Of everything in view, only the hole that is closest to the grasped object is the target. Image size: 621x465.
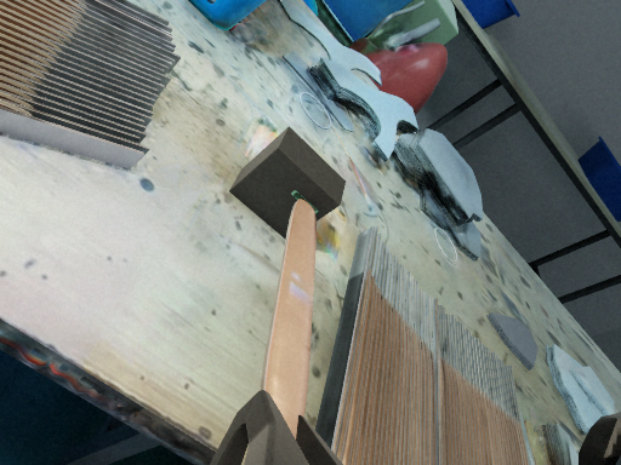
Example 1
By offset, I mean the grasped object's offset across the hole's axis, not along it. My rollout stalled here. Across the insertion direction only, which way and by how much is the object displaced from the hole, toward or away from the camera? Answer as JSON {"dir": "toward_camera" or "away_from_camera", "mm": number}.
{"dir": "toward_camera", "mm": 4.1}
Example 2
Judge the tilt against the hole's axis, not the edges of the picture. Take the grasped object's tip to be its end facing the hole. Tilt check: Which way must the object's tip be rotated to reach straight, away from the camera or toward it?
The tip must be rotated 14° toward the camera.
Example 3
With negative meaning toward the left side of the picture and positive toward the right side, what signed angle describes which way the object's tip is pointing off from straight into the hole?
-5°
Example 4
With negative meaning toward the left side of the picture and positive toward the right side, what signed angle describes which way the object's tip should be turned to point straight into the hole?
+5°
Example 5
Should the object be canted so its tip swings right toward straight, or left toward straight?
Right
